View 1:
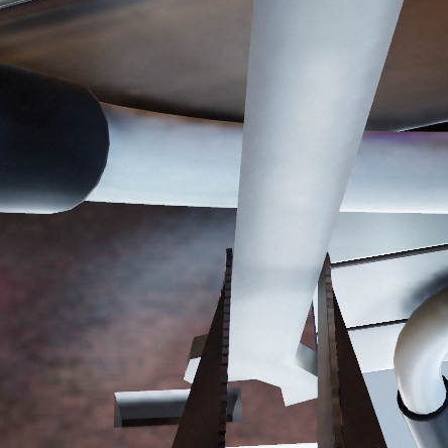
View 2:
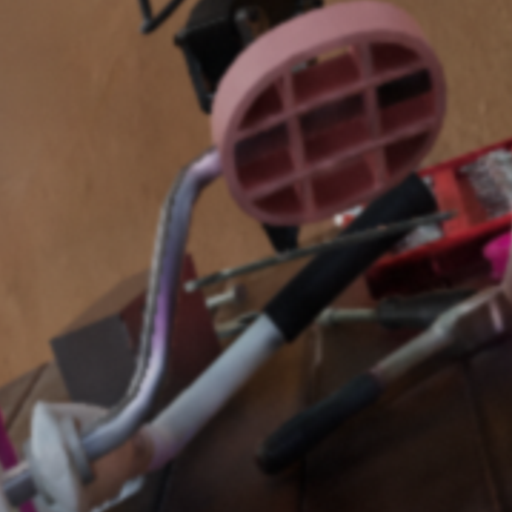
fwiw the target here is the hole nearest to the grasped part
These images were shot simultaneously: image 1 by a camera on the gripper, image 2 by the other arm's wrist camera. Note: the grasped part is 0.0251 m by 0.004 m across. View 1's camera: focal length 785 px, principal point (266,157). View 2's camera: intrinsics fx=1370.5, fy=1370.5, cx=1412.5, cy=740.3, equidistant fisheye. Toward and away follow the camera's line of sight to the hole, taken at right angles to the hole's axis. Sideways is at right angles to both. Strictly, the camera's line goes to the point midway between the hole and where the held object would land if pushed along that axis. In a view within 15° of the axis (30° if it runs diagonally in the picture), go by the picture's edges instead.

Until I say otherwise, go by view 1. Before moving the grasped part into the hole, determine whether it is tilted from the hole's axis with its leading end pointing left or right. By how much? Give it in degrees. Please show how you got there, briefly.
Leading end at (251,391)
50 mm back along its center line: (275,283)
If it were straight, that would be at (283,302)
The difference has a component of 8.1 px left
At about 7.29 px/mm, that's 8.1 / 7.29 = 1.1 mm
Its back end leans asin(1.1 / 50) = 1° that way, so its leading end points right
=> 1 degree right
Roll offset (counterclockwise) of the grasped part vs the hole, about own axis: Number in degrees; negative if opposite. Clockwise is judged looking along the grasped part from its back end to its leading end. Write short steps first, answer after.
Across its leading end, its midline runs from (212,385) to (290,396)
Matched to the hole, that would run from (211,393) to (290,389)
So it's rolled about 11° clockwise
=> -11
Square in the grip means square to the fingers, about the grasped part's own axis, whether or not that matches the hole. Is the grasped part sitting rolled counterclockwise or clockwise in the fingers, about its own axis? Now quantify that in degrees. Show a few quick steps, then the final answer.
Across its leading end, its midline runs from (212,385) to (290,396)
Square in the fingers, that would run from (212,389) to (290,392)
So it's rolled about 6° clockwise
=> 6 degrees clockwise
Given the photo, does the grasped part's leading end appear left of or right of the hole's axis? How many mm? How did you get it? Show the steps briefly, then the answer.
Leading end at (251,391), hole at (178,406)
Gap along the axis ≈ 33.1 mm
Pushed straight in, it lands at (238,426)
Its miss has a component of 60.7 px right
Scale that way ≈ 4.41 px/mm
Offset = 60.7 / 4.41 = 13.8 mm
=> 13.8 mm right
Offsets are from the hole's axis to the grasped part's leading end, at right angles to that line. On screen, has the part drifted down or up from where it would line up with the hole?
Down
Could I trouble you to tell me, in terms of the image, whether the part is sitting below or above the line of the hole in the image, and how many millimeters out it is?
Below, 3.9 mm
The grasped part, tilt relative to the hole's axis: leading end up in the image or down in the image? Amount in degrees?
3 degrees down
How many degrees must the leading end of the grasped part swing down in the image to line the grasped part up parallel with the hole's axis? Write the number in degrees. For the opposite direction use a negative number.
-3
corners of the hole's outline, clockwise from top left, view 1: (114,392), (240,386), (242,421), (113,427)
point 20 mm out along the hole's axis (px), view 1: (179,385)
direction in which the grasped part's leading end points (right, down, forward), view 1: [-0.08, 0.54, 0.83]
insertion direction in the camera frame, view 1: [-0.10, 0.50, 0.86]
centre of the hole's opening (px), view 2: (155,303)
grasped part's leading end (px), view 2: (190,285)
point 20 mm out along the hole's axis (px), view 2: (185,292)
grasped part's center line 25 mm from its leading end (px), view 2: (232,272)
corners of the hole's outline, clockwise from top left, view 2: (140,307), (165,286), (169,300), (145,321)
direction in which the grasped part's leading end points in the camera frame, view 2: [-0.94, 0.16, -0.30]
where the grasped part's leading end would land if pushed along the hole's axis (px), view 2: (140,304)
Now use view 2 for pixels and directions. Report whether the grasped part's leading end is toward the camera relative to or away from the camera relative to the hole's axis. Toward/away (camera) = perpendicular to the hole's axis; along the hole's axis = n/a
toward
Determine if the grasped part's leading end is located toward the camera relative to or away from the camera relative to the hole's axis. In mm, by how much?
14.2 mm toward
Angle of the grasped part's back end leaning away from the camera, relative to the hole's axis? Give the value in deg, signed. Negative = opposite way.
2
